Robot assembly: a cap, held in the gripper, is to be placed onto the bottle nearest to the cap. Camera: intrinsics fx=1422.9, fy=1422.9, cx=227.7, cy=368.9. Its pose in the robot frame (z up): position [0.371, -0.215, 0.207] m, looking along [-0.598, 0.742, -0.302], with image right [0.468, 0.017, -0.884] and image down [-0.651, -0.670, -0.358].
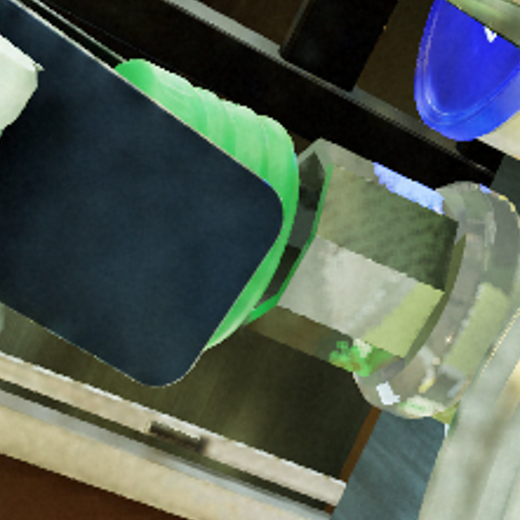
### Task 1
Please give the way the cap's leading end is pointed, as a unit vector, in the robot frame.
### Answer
[-0.07, 0.10, -0.99]
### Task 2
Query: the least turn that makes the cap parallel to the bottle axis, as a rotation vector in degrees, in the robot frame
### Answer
[-6, -4, 0]
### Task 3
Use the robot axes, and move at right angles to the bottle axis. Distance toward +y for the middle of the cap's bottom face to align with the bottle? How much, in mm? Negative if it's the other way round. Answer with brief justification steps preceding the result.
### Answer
Move toward the bottom of the picture ≈ -3.0 mm, along [-0.84, -0.55, 0.00]
Move further from the camera ≈ -2.4 mm, along [-0.55, 0.84, 0.00]
y: -3.0 × -0.55 + -2.4 × 0.84 = -0.4 mm
Answer: -0.4
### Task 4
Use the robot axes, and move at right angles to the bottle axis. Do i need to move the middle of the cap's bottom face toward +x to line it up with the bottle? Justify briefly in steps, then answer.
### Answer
Move toward the bottom of the picture ≈ -3.0 mm, along [-0.84, -0.55, 0.00]
Move further from the camera ≈ -2.4 mm, along [-0.55, 0.84, 0.00]
x: -3.0 × -0.84 + -2.4 × -0.55 = 3.8 mm
Answer: yes
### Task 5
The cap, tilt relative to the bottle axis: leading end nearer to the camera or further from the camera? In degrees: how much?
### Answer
further, 7 degrees
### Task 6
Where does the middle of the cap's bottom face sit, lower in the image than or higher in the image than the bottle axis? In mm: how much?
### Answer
lower, 3.0 mm
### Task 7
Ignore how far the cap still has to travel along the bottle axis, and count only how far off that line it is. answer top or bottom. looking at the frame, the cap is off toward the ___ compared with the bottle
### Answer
bottom
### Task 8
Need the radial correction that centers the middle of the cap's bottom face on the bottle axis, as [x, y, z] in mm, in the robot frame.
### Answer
[3.8, -0.4, 0.0]
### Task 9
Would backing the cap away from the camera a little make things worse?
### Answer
Yes
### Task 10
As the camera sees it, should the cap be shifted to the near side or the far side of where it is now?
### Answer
the near side
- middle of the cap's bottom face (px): (236, 244)
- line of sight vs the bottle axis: 73 degrees
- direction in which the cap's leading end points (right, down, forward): [0.84, 0.34, 0.42]
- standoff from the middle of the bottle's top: 3.2 mm
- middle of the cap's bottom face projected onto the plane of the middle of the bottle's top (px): (263, 256)
